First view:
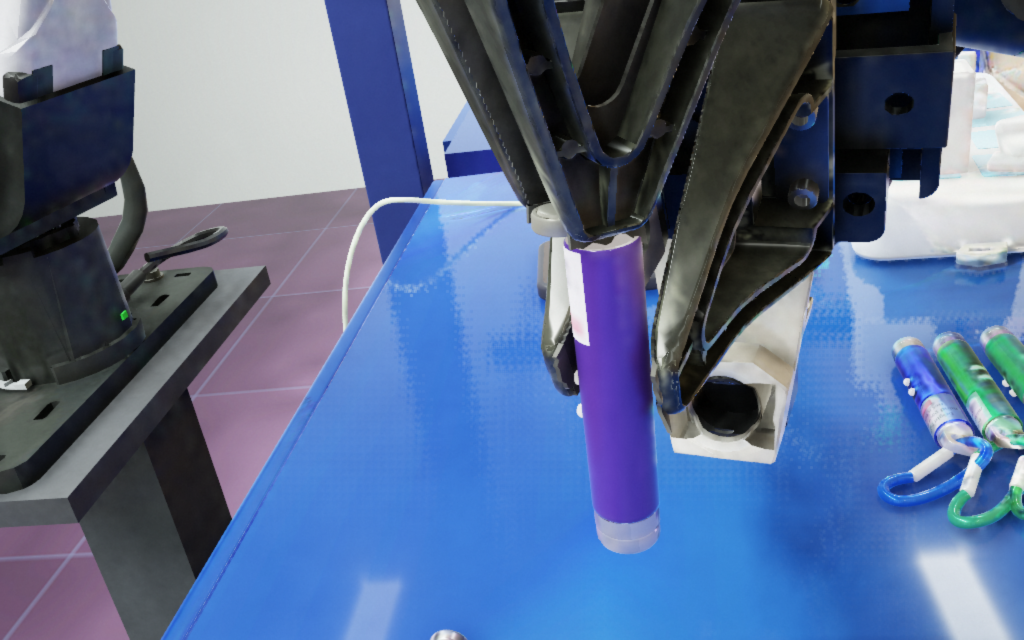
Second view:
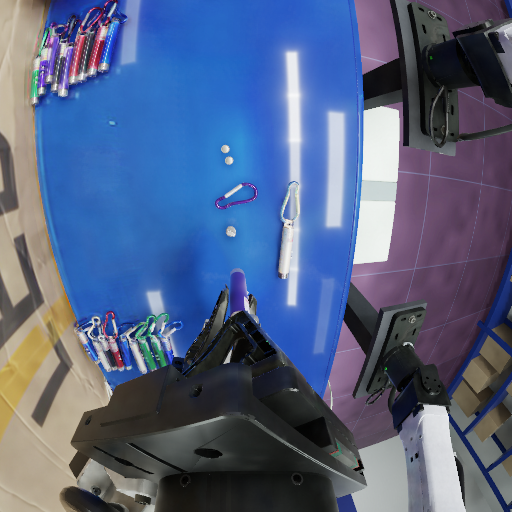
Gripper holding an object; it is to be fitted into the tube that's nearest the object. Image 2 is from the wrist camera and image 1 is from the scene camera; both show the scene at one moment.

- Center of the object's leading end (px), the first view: [558, 228]
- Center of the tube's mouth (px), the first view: [602, 236]
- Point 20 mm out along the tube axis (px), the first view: [589, 115]
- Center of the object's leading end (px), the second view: [251, 319]
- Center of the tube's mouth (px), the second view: [240, 318]
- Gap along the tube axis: 2 mm
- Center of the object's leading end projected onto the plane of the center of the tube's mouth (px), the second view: [251, 317]
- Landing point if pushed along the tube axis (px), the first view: [560, 241]
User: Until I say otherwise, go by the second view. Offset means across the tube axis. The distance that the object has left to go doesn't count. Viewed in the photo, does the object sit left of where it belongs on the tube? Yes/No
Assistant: No
